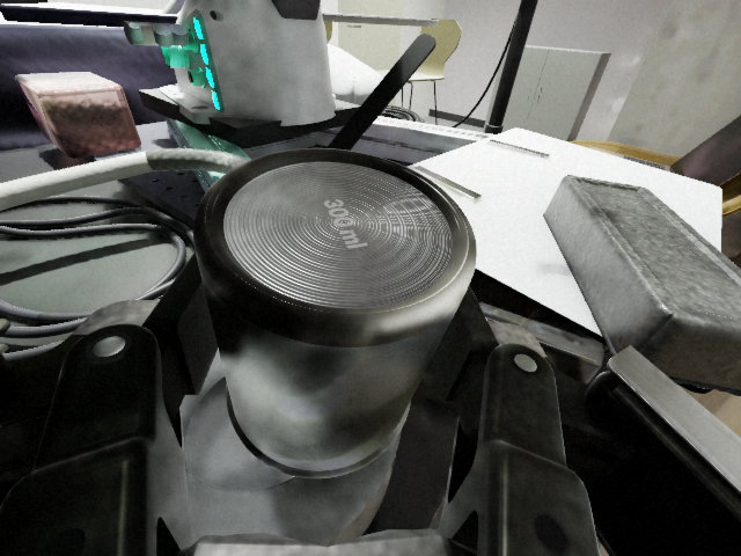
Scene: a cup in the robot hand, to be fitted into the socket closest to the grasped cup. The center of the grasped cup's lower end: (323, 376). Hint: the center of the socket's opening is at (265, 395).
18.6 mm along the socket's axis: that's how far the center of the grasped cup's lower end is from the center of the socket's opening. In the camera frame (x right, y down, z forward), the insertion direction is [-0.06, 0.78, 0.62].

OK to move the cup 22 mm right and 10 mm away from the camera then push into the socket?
No. That move goes the wrong way. Tilt the cup's back end 3° left and 9° away from the camera, pivoting on its lower end. Move the cup 22 mm left and 10 mm away from the camera. Then guide it straight in.
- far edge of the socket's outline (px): (261, 333)
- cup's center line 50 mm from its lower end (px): (335, 280)
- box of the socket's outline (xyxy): [170, 332, 349, 490]
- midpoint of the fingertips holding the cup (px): (334, 261)
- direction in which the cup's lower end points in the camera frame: [-0.16, 0.68, 0.72]
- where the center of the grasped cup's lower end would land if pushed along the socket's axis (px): (324, 404)
